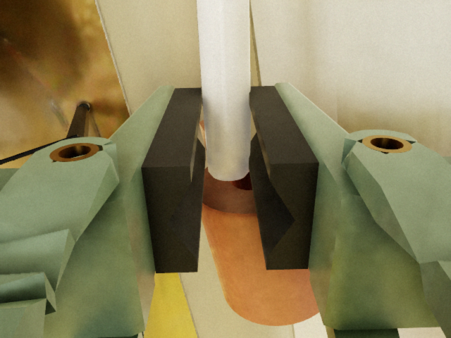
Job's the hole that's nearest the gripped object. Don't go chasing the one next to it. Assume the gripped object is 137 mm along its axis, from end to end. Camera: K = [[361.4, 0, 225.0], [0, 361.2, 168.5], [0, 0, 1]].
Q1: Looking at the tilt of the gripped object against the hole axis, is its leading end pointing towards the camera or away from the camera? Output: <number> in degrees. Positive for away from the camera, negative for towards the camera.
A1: -5
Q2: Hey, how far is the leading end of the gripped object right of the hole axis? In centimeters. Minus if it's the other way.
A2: -0.84
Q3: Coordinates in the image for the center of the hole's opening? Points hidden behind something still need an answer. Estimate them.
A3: (258, 174)
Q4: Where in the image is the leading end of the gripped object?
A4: (229, 174)
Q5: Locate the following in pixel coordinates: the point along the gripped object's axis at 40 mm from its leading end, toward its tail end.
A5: (223, 26)
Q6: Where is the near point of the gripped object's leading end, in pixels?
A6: (230, 182)
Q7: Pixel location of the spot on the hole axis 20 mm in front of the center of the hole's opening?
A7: (246, 109)
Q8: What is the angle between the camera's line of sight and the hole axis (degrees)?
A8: 61 degrees
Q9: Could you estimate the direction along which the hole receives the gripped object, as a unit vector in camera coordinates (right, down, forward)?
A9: [0.20, 0.87, 0.46]
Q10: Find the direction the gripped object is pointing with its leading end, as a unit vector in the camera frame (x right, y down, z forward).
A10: [0.04, 0.92, 0.39]
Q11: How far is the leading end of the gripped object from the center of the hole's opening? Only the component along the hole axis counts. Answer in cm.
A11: 0.20 cm
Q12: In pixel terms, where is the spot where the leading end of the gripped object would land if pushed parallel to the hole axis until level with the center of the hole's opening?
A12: (230, 179)
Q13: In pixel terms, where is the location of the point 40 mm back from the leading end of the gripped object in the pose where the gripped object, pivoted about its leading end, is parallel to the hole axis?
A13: (196, 31)
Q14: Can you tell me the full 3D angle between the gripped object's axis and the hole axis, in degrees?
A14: 11 degrees
